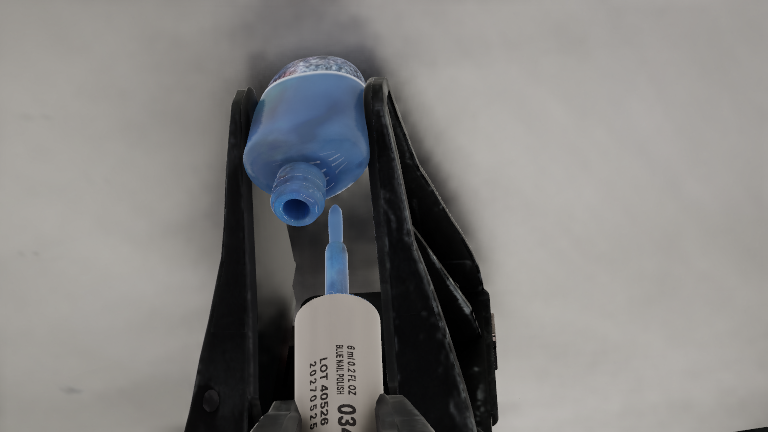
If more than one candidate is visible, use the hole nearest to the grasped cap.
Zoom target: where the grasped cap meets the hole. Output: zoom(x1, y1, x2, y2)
zoom(280, 170, 430, 320)
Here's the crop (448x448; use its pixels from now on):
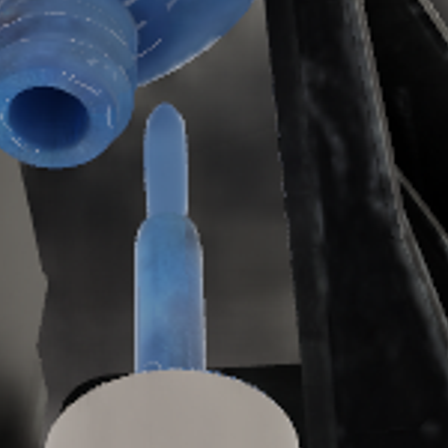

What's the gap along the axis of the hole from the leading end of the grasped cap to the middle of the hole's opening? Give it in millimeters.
1.9 mm

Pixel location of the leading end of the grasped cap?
(164, 109)

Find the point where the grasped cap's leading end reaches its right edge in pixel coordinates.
(183, 111)

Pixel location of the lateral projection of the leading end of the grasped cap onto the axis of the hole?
(45, 135)

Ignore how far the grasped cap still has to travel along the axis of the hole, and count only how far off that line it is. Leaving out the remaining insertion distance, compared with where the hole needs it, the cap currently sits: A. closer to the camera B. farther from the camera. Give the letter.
A

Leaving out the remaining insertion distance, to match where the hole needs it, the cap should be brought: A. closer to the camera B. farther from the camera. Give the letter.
B

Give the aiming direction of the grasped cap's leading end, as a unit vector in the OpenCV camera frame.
[-0.06, -0.67, 0.74]

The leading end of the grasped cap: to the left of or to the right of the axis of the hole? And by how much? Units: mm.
8.7 mm right

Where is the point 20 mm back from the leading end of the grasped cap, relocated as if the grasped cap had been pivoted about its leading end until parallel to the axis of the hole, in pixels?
(142, 297)

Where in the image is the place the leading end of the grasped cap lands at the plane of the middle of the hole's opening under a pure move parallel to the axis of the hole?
(166, 93)

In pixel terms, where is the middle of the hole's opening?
(48, 119)

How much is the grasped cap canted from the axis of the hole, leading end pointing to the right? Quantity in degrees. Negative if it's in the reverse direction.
-5

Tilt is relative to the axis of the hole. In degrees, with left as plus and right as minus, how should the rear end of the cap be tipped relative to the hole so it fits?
+5°

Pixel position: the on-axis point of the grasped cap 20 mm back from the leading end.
(168, 298)
